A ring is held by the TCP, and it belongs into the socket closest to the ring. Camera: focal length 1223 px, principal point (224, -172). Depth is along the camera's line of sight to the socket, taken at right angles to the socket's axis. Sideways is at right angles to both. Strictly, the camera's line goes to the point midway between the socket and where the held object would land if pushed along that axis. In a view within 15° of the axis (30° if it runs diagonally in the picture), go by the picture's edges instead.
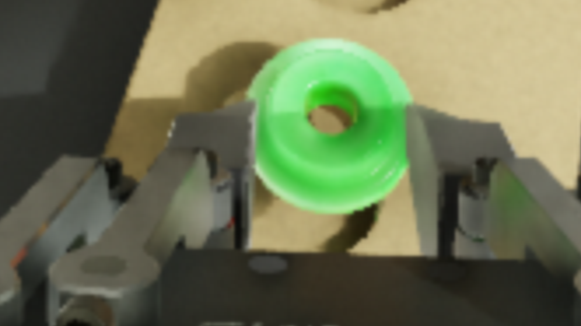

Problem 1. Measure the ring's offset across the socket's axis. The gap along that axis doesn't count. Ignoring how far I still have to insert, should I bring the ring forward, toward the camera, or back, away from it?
I should bring it forward.
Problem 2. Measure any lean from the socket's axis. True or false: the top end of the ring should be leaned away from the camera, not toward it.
True
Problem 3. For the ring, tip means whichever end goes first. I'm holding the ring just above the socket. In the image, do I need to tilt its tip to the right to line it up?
No
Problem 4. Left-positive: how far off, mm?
-3 mm
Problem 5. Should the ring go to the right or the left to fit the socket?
It should go to the left.
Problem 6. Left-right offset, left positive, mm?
-3 mm
